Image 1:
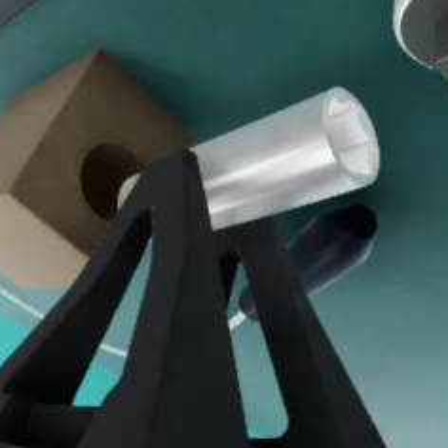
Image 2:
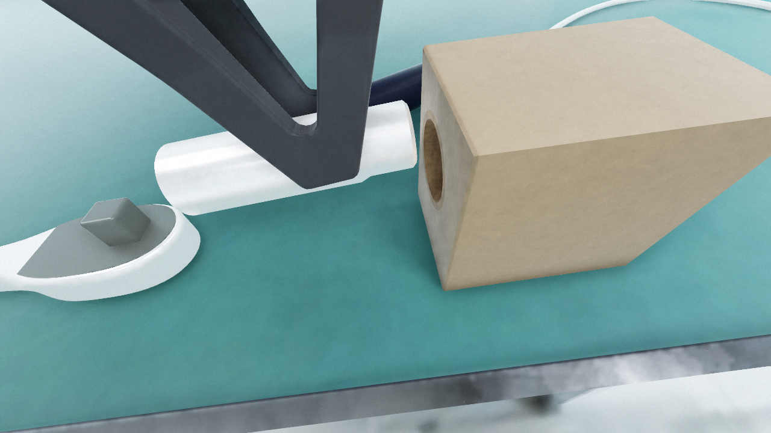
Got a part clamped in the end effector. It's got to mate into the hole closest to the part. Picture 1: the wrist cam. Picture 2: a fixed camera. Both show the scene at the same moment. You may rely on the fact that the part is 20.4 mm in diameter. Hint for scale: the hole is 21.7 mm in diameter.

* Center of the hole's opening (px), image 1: [114, 182]
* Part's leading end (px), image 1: [143, 208]
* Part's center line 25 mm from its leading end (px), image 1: [211, 186]
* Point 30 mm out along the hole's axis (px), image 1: [192, 160]
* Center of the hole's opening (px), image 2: [432, 161]
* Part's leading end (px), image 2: [410, 134]
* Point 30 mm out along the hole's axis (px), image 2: [318, 177]
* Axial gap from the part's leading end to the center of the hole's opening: 0.41 cm
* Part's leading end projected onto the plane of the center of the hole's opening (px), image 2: [425, 132]
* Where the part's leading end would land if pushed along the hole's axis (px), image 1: [133, 210]
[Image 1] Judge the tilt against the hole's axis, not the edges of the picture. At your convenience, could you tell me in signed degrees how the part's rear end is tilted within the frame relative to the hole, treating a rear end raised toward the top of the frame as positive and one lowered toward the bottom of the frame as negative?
+3°
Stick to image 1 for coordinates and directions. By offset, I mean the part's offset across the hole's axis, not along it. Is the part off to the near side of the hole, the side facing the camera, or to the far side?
far
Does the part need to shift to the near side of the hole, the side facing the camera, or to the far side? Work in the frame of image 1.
near
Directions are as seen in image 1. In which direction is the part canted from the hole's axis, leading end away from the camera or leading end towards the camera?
Towards
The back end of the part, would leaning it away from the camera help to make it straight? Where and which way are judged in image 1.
No
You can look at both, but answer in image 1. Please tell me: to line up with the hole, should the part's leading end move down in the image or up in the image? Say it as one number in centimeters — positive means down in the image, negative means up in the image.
-0.85
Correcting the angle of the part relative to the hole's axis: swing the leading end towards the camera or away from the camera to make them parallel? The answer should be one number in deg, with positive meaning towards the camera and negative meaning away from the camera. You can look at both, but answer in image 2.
-2
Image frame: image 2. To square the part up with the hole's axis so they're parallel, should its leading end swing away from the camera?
Yes
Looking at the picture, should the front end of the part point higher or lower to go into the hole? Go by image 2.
lower
